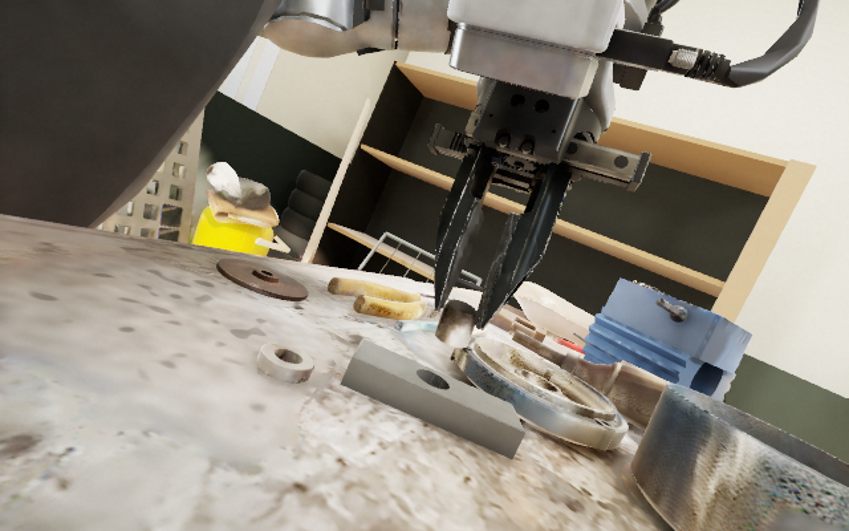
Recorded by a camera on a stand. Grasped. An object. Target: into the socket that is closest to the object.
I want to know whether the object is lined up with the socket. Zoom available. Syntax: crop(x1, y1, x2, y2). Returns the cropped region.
crop(390, 300, 530, 440)
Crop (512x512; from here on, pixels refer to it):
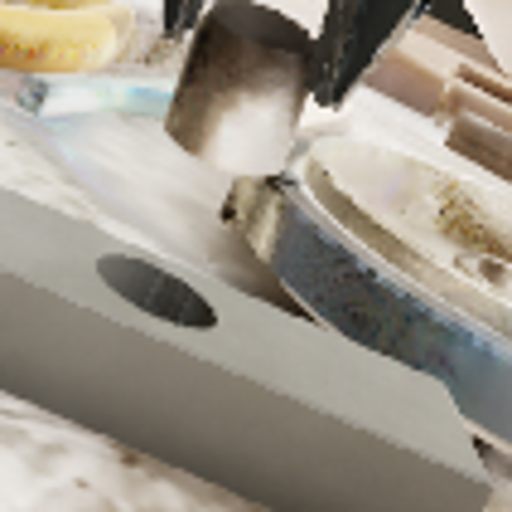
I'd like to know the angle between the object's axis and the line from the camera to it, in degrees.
68.0°
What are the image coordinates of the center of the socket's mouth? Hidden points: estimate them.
[156, 290]
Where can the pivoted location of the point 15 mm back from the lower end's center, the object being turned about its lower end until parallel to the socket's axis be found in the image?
[273, 35]
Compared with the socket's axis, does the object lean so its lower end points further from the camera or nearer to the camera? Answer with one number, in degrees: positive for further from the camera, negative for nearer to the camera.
9.8
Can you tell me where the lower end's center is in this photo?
[224, 141]
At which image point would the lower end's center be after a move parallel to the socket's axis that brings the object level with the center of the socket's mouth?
[156, 288]
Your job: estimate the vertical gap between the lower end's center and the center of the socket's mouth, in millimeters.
21.0 mm
